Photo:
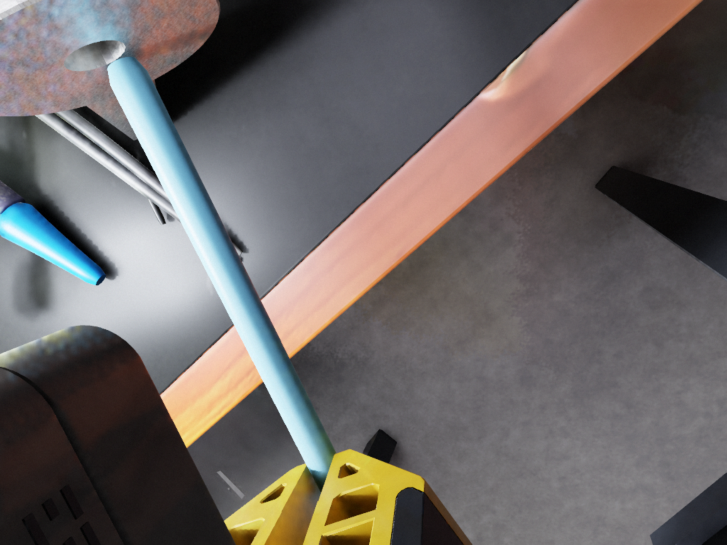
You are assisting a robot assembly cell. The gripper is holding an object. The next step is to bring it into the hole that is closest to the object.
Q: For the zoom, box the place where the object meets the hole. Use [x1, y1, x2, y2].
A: [0, 30, 230, 260]
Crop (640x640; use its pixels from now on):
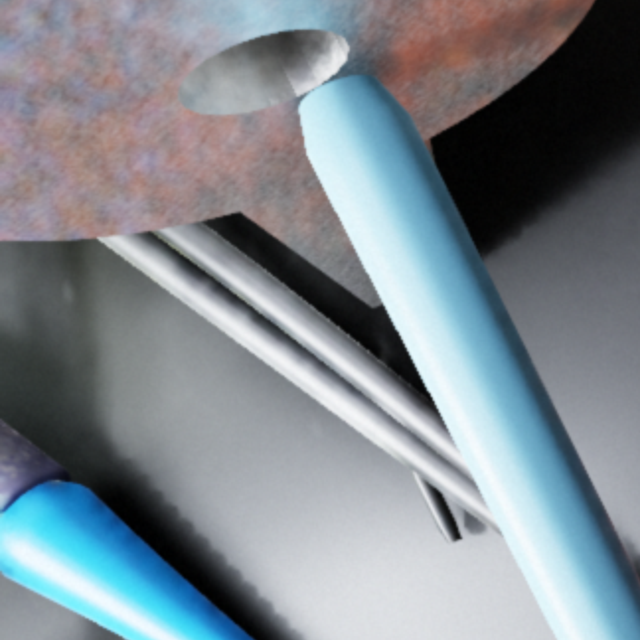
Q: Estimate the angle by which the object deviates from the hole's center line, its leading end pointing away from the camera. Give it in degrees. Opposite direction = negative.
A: 0
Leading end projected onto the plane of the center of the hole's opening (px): (334, 85)
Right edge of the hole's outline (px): (348, 44)
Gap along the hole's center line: 0.09 cm
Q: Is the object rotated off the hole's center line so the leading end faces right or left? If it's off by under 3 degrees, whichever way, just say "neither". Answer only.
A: neither
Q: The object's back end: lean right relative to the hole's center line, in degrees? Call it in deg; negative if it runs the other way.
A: 1
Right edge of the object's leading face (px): (384, 79)
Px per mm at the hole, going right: 13.2
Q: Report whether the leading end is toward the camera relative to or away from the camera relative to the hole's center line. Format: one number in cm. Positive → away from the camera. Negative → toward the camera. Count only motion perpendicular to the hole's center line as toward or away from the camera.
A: 0.70
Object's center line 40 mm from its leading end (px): (559, 531)
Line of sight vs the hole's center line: 68 degrees
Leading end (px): (339, 95)
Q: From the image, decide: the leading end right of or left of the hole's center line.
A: Right
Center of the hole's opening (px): (265, 73)
